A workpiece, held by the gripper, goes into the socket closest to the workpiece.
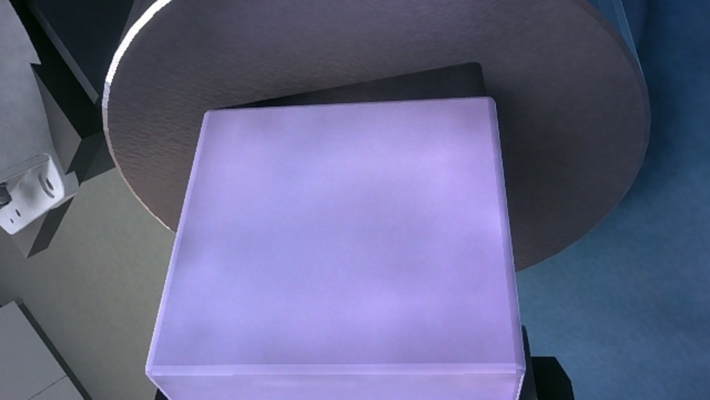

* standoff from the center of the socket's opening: 7.3 mm
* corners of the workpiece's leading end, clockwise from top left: [203, 105], [495, 92], [481, 250], [262, 255]
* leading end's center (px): [359, 187]
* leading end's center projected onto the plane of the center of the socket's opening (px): [360, 159]
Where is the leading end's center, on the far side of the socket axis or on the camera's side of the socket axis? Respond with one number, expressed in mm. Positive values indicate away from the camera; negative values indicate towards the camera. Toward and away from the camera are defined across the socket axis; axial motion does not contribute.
-3.9
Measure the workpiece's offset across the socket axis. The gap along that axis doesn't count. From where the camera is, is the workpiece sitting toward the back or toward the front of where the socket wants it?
front
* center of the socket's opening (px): [371, 171]
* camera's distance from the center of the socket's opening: 14.8 cm
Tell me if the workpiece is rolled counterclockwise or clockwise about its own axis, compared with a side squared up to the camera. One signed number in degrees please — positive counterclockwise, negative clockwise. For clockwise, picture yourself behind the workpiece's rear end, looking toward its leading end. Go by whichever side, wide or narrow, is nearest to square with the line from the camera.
7.0
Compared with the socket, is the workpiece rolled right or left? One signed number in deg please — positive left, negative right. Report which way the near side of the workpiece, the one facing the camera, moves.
-10.1
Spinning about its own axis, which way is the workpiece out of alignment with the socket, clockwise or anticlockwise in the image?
It's out clockwise.
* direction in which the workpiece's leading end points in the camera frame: [0.04, -0.80, 0.60]
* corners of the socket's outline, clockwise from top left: [207, 109], [480, 60], [509, 223], [296, 249]
